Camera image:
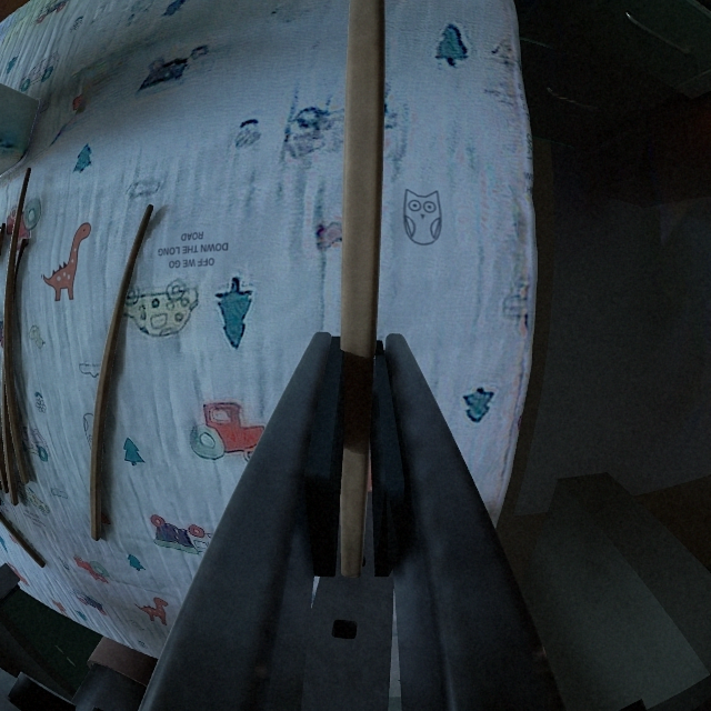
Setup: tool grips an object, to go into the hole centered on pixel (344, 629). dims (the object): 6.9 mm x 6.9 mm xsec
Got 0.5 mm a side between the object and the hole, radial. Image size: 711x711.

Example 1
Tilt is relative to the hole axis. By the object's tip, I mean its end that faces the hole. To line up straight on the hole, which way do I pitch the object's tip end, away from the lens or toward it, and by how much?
Toward the lens, 13°

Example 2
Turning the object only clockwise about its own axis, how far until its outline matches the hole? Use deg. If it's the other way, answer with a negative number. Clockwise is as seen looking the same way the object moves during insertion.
-2

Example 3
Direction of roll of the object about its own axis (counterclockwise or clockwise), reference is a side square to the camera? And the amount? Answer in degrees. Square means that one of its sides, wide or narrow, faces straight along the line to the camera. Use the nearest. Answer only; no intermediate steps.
Clockwise, 7°

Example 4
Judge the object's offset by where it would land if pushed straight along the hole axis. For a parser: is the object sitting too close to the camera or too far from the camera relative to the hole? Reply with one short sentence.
It is too far from the camera.

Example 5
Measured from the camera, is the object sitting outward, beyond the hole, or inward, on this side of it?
Outward

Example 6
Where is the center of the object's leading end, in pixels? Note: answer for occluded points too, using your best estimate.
(351, 571)

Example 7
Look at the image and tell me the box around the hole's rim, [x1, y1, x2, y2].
[330, 618, 358, 639]

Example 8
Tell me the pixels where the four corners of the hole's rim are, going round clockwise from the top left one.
(334, 618), (358, 621), (355, 639), (330, 636)

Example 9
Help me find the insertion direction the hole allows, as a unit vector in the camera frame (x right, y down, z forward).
[-0.02, 0.98, 0.21]

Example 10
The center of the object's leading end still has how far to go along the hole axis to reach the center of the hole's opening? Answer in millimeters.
10 mm

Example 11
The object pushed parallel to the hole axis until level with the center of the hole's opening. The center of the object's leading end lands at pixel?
(351, 588)

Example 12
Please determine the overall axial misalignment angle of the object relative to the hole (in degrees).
13°
